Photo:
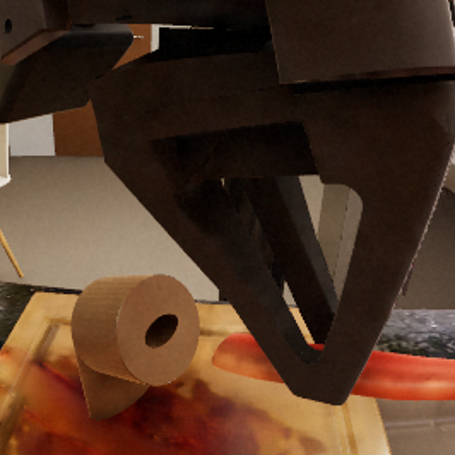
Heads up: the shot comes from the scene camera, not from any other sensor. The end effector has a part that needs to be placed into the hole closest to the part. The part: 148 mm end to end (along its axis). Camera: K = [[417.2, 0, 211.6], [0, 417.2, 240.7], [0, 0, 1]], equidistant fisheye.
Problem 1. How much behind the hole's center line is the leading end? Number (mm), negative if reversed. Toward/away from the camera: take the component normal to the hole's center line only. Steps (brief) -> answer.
Leading end at [222, 350], hole at [162, 330]
Gap along the axis ≈ 25.9 mm
Pushed straight in, it lands at [166, 343]
Its miss has a component of 5.4 px away from the viewer
Scale that way ≈ 2.08 px/mm
Offset = 5.4 / 2.08 = 2.6 mm
So: 2.6
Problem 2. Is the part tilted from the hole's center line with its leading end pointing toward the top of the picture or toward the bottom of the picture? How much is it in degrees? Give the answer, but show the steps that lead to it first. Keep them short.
Leading end at [222, 350]
50 mm back along its center line: [379, 374]
If it were straight, that would be at [378, 361]
The difference has a component of 12.9 px toward the bottom of the picture
At about 3.96 px/mm, that's 12.9 / 3.96 = 3.3 mm
Its tail end leans asin(3.3 / 50) = 4° that way, so its leading end points toward the top of the picture
So: 4° up
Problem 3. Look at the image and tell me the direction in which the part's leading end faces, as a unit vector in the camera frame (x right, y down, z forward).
[-0.77, 0.01, 0.63]
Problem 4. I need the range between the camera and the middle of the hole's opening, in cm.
14.8 cm
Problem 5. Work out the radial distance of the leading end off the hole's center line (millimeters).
5.1
